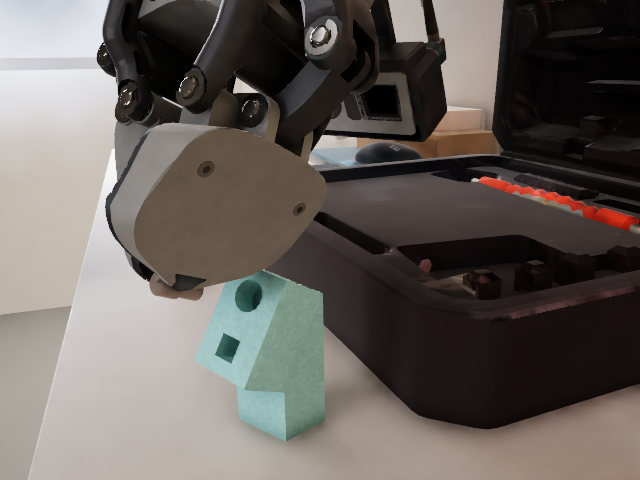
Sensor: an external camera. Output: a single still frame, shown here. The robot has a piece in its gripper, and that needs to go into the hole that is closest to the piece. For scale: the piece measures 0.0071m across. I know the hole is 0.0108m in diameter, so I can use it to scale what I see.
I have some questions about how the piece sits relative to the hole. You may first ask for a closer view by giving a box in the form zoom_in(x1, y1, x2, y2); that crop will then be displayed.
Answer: zoom_in(100, 230, 270, 400)
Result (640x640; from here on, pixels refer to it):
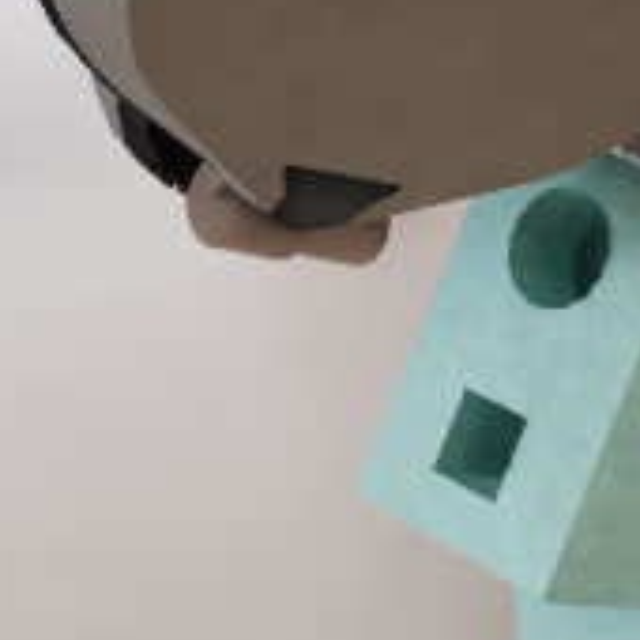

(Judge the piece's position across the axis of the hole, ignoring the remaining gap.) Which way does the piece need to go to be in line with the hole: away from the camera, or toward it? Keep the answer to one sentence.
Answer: It needs to go toward the camera.

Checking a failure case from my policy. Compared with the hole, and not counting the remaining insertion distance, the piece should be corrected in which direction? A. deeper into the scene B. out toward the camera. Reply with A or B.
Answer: B

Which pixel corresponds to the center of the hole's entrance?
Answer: [558, 247]

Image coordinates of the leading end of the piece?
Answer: [367, 232]

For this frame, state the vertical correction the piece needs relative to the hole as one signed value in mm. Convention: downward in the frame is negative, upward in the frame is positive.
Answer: +3 mm

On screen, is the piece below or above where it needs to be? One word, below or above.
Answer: below

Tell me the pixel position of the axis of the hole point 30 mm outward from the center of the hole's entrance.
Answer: [319, 178]

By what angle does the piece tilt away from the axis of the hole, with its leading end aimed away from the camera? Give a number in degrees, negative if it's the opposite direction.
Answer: -1

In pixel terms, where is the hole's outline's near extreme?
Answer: [607, 261]

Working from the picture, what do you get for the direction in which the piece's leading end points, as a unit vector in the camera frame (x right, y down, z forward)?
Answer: [0.51, 0.23, 0.83]

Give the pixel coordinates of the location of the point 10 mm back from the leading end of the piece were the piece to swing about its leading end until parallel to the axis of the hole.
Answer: [278, 208]

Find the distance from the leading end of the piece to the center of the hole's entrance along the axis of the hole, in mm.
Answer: 21

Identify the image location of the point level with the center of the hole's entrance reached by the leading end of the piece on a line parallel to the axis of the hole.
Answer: [532, 276]
